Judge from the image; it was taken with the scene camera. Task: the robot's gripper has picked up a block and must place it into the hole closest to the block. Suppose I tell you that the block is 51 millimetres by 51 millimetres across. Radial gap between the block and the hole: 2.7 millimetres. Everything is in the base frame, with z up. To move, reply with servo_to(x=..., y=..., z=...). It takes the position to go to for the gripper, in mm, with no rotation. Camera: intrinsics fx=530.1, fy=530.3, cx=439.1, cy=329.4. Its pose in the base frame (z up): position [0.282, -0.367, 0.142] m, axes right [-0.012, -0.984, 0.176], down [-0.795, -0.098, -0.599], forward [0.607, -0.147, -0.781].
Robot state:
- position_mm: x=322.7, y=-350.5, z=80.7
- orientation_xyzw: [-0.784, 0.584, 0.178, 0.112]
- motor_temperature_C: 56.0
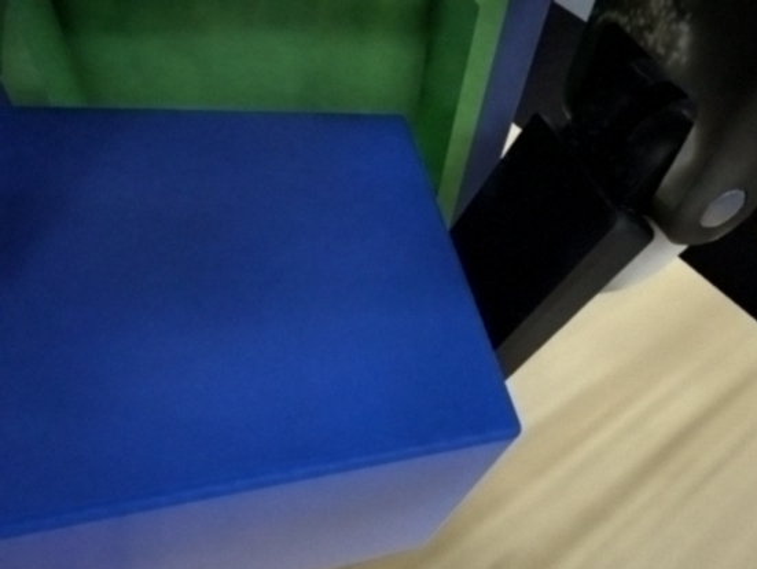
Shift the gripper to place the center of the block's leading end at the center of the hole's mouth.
servo_to(x=328.6, y=-357.4, z=90.7)
